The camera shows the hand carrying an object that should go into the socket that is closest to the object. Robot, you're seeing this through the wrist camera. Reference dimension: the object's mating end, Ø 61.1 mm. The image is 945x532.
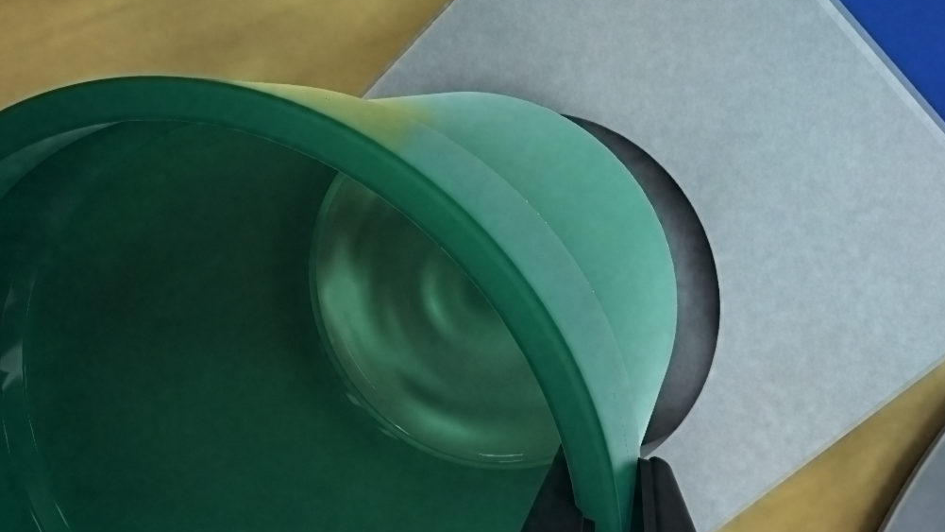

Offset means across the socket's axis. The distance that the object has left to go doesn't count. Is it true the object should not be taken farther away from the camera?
No
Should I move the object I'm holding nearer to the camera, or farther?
I should move it farther.
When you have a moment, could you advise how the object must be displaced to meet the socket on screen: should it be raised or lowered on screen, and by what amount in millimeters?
Lowered, 4.3 mm
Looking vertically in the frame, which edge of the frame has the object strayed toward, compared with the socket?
The top edge
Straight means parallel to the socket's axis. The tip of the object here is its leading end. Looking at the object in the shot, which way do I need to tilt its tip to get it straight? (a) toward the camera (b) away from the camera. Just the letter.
a
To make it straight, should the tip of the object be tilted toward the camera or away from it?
The tip should be tilted 2° toward the camera.
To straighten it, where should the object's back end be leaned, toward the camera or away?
It should be leaned away from the camera.
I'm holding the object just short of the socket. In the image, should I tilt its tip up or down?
Down
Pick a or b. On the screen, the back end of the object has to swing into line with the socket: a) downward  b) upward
b
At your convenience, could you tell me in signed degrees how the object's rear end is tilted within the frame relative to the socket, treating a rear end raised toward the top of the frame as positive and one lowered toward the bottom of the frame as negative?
-8°
